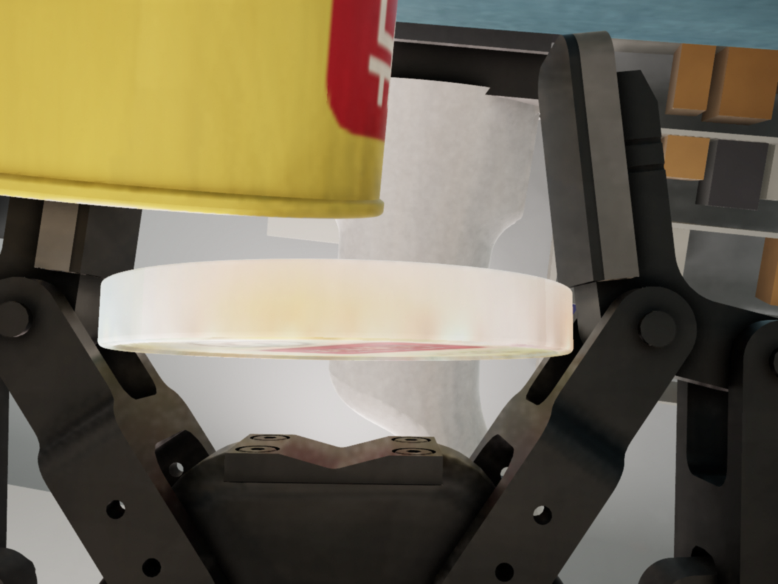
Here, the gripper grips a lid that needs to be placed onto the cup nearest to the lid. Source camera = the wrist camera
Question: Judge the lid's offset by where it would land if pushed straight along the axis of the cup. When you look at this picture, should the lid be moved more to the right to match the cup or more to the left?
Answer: left
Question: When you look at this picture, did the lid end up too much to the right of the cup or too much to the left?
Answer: right
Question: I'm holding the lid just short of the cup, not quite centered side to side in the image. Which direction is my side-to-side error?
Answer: Rightward.
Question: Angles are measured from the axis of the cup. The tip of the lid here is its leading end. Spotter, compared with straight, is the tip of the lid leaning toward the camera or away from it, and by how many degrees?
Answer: Away from the camera, 17°
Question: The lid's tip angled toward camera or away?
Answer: away
